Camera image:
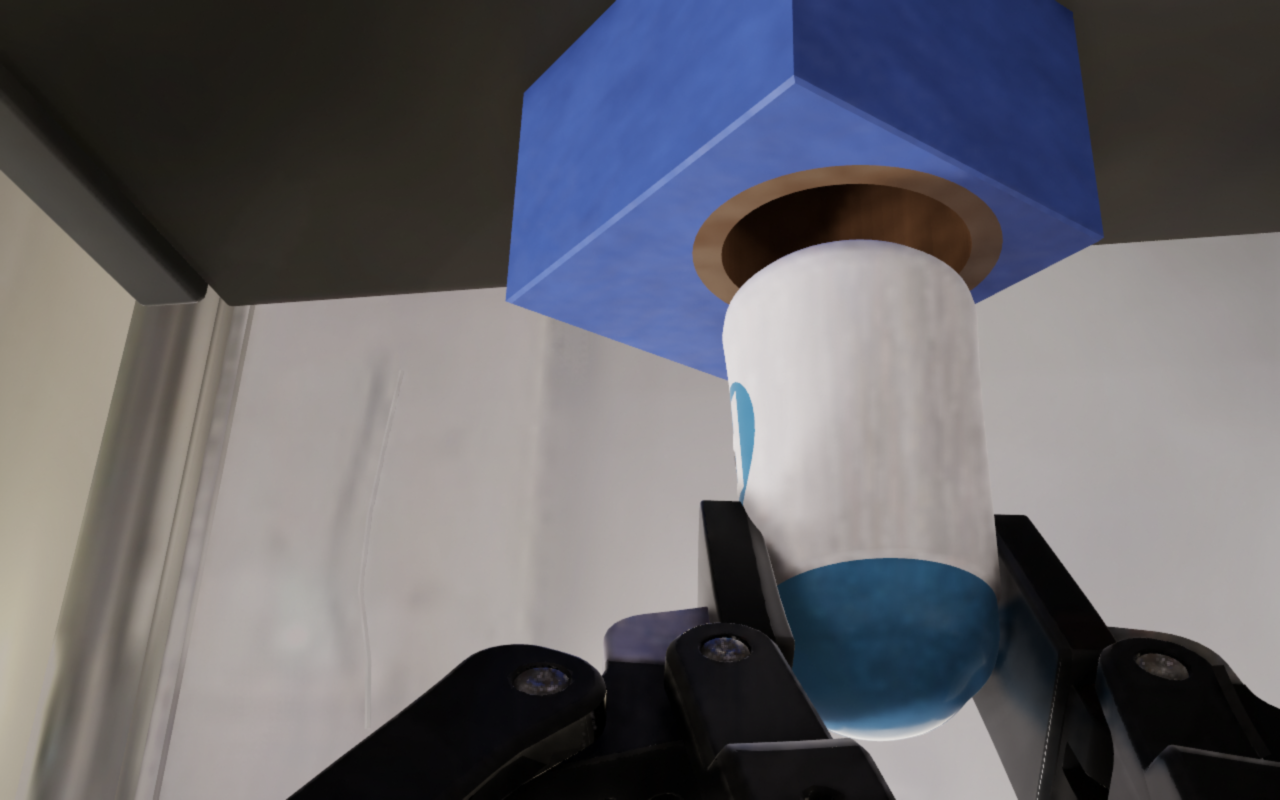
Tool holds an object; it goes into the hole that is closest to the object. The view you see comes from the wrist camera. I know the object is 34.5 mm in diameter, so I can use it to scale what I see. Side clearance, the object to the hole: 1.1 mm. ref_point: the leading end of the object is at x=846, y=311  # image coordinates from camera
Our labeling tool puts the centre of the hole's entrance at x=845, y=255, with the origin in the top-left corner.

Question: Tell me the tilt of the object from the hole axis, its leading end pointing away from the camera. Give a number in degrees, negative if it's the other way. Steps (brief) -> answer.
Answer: If it were straight, the object would be seen about 61° from end-on
It's seen about 52° from end-on
Its rear end leans 61 - 52 = 9° toward the camera, so its leading end points away from the camera
Answer: 9
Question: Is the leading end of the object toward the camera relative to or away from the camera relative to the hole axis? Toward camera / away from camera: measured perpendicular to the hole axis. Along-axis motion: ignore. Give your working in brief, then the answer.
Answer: Leading end at x=846, y=311, hole at x=845, y=255
Gap along the axis ≈ 14.2 mm
Pushed straight in, it lands at x=843, y=225
Its miss has a component of 29.7 px toward the camera
Scale that way ≈ 3.68 px/mm
Offset = 29.7 / 3.68 = 8.1 mm
Answer: toward
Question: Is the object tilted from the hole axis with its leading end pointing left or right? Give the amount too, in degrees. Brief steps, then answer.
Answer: Leading end at x=846, y=311
50 mm back along its center line: x=878, y=646
If it were straight, that would be at x=860, y=668
The difference has a component of 18.3 px right
At about 8.47 px/mm, that's 18.3 / 8.47 = 2.2 mm
Its rear end leans asin(2.2 / 50) = 3° that way, so its leading end points left
Answer: left, 3°
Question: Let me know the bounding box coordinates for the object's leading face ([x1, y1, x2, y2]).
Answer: [727, 232, 967, 380]
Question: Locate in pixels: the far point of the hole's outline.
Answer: x=847, y=315
